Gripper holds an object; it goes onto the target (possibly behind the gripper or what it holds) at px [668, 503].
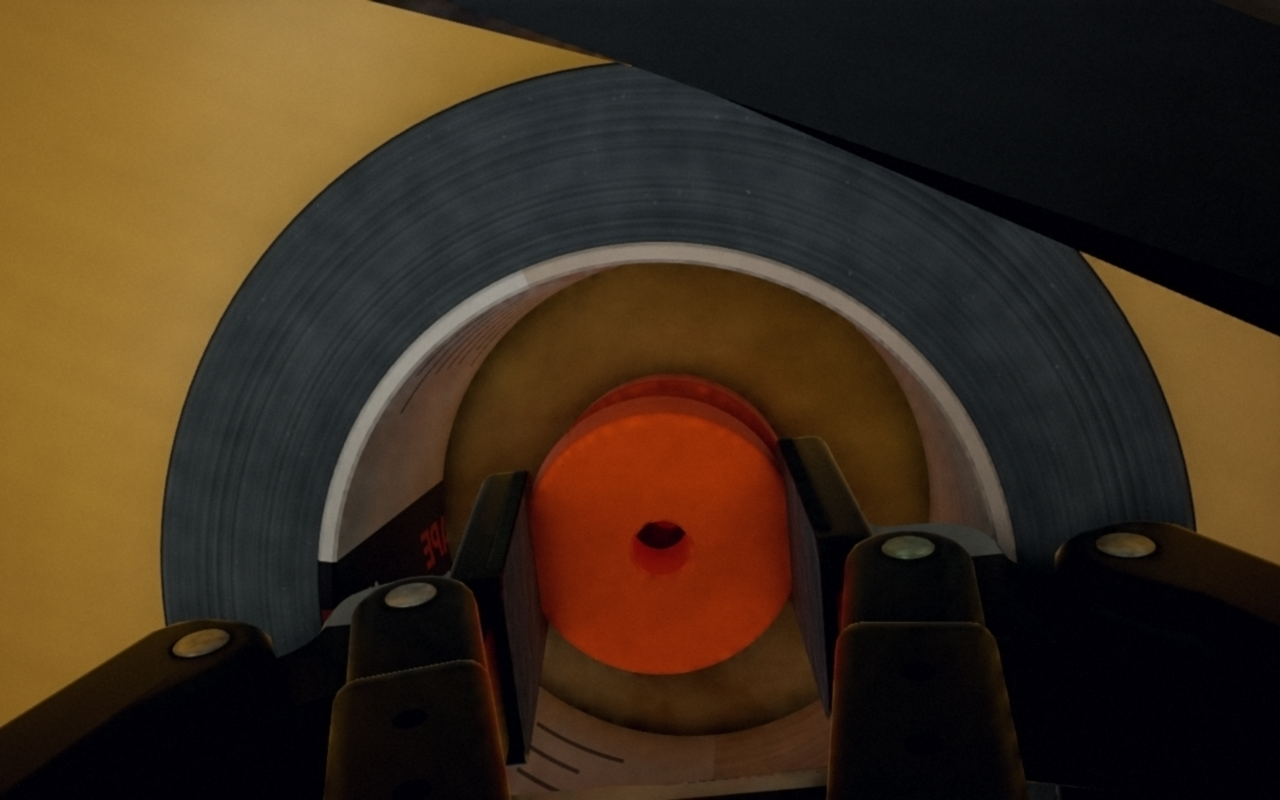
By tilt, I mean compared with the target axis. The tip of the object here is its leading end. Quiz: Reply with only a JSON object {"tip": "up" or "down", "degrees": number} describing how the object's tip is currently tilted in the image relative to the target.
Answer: {"tip": "up", "degrees": 6.9}
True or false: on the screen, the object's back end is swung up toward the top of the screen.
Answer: False
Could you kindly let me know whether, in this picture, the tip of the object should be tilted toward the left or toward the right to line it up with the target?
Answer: The tip should be tilted toward the right.
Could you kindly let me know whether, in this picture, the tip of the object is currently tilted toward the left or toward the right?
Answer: The tip is tilted toward the left.
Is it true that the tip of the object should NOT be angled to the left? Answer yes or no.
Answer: yes
